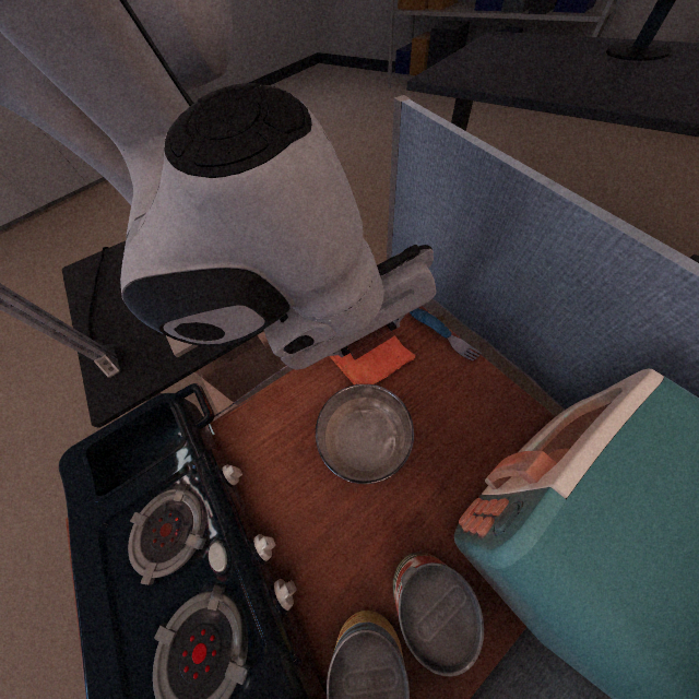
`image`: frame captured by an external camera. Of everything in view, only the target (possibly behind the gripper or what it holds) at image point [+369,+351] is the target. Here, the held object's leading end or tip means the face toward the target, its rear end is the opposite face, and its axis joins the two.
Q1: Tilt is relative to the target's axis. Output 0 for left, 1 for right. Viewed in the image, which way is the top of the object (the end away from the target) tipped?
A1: 0
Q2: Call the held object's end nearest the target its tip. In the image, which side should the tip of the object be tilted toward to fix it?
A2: Left
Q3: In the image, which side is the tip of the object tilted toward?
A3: Right
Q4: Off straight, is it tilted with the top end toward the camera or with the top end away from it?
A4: Top toward
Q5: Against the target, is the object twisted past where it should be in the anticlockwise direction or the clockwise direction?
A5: clockwise
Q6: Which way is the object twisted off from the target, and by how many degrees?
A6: Clockwise, 12°
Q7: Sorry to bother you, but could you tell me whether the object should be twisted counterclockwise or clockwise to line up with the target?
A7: Counterclockwise
